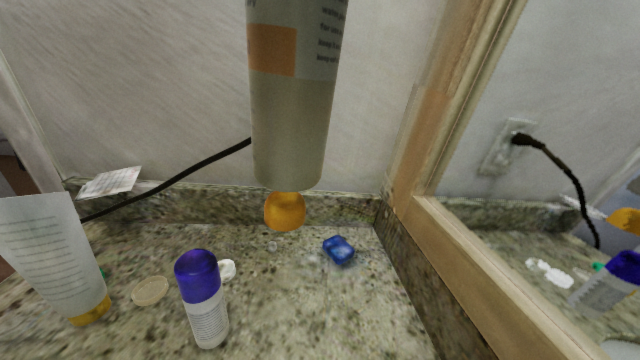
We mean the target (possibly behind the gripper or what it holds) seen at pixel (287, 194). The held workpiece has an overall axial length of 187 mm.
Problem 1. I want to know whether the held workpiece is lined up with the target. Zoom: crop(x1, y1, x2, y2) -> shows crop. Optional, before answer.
crop(190, 70, 370, 250)
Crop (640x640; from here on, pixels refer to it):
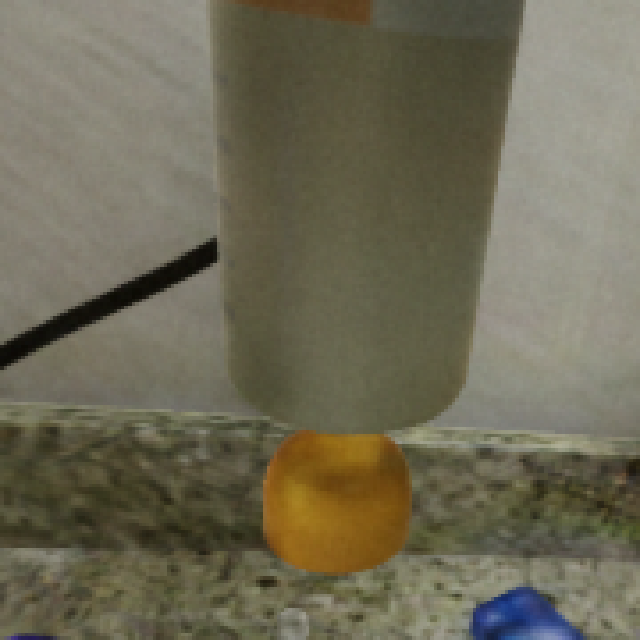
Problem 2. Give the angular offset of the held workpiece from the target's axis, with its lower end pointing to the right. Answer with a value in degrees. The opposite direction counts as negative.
1
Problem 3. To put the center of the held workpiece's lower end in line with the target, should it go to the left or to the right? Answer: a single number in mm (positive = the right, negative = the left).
0.6
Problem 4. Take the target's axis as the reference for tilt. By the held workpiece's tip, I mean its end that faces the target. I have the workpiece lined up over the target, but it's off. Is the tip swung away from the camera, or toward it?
Away from the camera.
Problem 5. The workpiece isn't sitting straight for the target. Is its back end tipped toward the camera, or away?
Toward
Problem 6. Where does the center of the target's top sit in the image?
(346, 443)
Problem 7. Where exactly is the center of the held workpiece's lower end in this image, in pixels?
(348, 373)
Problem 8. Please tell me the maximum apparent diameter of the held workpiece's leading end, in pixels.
232
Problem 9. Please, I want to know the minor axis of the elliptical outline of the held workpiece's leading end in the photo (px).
117
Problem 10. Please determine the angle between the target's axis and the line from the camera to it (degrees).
57
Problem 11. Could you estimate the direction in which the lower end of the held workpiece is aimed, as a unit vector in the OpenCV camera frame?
[-0.13, 0.85, 0.51]
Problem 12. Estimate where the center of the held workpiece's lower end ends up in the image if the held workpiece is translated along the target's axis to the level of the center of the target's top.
(344, 443)
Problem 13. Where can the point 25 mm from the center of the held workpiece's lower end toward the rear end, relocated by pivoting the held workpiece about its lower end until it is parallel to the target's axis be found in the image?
(356, 265)
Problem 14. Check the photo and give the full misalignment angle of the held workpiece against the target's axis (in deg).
3
